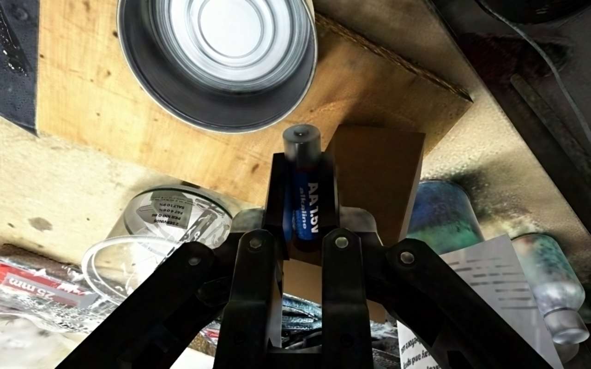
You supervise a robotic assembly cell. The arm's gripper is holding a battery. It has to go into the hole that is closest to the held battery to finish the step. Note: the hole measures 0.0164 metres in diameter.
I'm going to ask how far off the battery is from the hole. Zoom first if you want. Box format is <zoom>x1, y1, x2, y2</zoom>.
<zoom>240, 130, 390, 280</zoom>
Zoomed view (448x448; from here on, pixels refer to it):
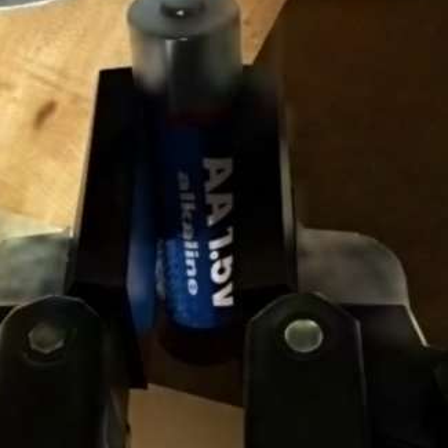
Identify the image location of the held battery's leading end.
(204, 296)
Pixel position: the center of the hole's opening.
(208, 320)
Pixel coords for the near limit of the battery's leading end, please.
(211, 329)
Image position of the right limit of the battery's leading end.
(251, 290)
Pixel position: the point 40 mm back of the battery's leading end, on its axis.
(187, 69)
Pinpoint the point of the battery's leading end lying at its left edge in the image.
(158, 302)
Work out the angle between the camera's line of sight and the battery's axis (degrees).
46°
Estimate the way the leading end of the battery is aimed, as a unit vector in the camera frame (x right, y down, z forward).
[0.08, 0.80, 0.60]
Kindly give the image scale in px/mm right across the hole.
6.6
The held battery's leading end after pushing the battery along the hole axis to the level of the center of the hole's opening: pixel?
(207, 310)
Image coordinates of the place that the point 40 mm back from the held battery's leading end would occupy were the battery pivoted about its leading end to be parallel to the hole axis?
(165, 94)
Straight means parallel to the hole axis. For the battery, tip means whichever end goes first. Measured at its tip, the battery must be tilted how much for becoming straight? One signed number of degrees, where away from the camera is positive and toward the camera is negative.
+7°
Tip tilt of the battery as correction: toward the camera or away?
As correction, the tip should be tilted 7° away from the camera.
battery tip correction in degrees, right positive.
5
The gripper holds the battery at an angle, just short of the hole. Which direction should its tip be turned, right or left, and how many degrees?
Right, 5 degrees
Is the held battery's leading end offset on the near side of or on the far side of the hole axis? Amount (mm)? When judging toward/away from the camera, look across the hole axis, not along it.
Far side, 1.8 mm
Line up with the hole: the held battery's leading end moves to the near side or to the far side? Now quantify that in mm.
Near side, 1.8 mm
